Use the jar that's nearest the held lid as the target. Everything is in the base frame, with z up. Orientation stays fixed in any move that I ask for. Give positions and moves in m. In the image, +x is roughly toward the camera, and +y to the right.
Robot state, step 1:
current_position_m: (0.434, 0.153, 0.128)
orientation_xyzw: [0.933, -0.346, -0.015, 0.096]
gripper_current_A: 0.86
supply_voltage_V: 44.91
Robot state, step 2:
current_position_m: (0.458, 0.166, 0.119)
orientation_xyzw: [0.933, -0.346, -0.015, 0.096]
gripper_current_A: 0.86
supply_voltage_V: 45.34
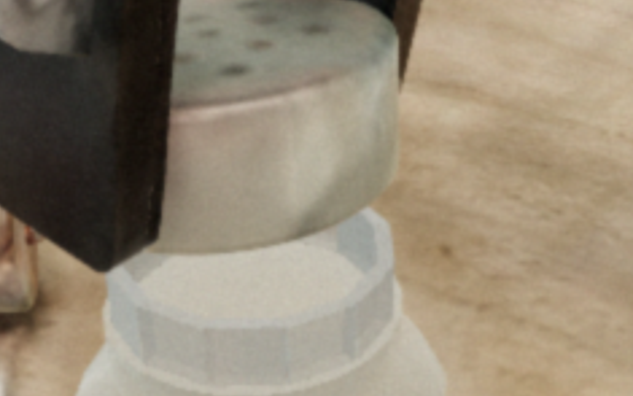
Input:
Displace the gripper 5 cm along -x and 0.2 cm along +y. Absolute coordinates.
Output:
(0.408, 0.168, 0.119)

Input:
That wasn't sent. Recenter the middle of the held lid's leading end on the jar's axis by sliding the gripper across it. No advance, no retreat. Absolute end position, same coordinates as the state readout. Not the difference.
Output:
(0.457, 0.168, 0.119)
